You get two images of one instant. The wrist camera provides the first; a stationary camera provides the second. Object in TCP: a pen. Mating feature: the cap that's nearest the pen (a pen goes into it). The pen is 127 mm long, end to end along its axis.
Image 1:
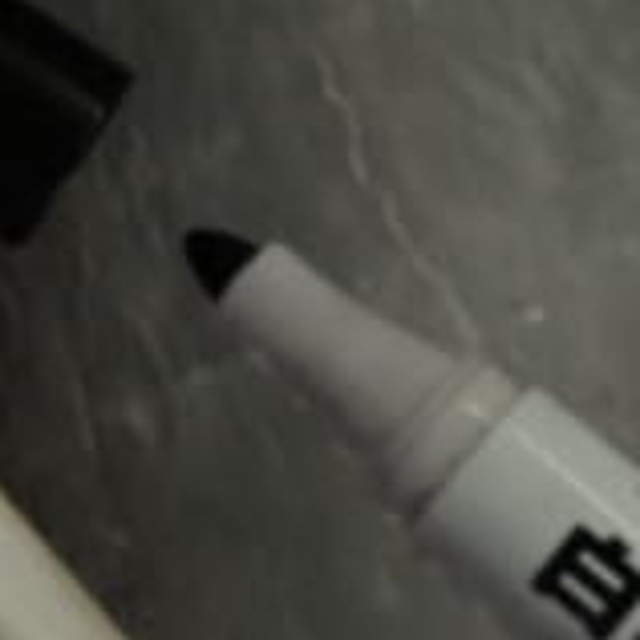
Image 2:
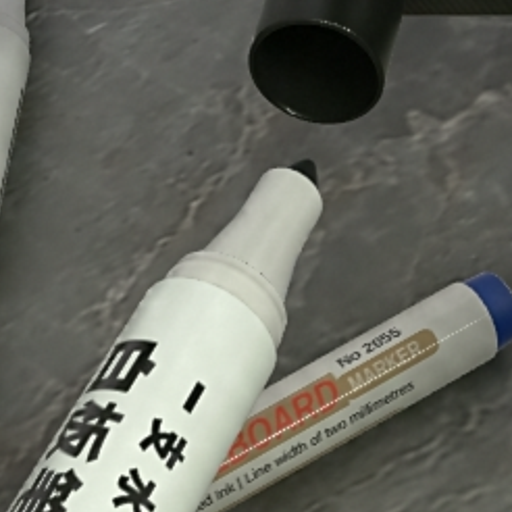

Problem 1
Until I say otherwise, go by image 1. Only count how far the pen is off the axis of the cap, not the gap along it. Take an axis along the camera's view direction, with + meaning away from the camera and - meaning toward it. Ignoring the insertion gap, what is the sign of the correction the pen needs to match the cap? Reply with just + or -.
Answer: -

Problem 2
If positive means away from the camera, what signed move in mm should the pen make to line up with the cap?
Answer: -3.0 mm

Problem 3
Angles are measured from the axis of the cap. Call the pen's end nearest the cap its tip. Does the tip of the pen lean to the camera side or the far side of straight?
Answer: It leans to the far side, by 13°.

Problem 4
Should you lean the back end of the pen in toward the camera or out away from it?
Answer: away

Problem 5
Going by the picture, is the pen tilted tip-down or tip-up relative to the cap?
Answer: tip-up

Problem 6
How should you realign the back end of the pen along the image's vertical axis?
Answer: Tilt it up
